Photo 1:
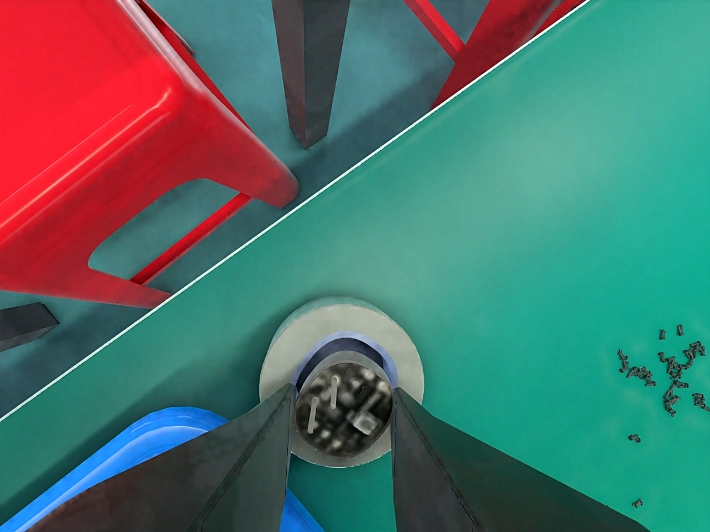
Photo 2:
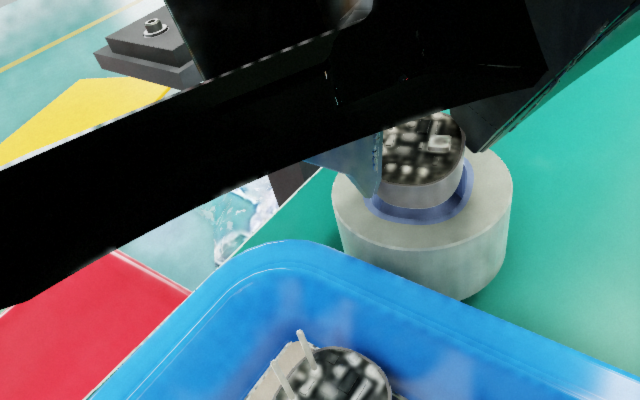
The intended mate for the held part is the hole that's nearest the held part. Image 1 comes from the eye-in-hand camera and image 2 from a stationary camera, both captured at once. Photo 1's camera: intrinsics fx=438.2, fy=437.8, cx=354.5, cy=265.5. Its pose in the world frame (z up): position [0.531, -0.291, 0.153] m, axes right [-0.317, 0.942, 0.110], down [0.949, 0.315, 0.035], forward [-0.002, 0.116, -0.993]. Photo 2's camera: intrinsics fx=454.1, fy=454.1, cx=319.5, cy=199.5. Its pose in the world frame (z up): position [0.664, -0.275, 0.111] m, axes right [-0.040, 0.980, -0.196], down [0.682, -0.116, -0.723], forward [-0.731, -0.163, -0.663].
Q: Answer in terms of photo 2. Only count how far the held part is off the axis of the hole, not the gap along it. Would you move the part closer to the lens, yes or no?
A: No
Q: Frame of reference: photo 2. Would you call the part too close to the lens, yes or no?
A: Yes
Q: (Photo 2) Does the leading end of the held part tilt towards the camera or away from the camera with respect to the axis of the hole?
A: away
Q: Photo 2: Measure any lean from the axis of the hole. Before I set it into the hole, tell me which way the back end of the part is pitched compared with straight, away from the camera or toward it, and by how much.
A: Toward the camera by 8°
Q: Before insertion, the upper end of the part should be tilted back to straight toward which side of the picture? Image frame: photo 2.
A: Right
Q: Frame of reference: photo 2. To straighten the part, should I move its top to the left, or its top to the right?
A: Top to the right
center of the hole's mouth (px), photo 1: (343, 387)
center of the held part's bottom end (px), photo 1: (344, 393)
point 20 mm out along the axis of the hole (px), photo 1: (350, 411)
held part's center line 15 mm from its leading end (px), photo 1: (344, 419)
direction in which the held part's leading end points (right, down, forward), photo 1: [-0.02, -0.14, 0.99]
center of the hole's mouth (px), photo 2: (417, 182)
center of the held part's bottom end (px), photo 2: (417, 172)
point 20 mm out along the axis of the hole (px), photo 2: (413, 122)
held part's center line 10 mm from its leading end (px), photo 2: (414, 146)
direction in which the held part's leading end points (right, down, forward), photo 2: [0.25, 0.62, 0.75]
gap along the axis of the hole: 4 mm
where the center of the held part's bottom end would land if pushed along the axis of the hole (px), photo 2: (418, 183)
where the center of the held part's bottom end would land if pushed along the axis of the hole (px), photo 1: (343, 389)
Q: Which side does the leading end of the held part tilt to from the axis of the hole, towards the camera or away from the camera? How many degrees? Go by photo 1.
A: 5 degrees towards
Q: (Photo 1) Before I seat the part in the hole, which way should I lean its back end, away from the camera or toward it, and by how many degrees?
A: Toward the camera, by 5 degrees.
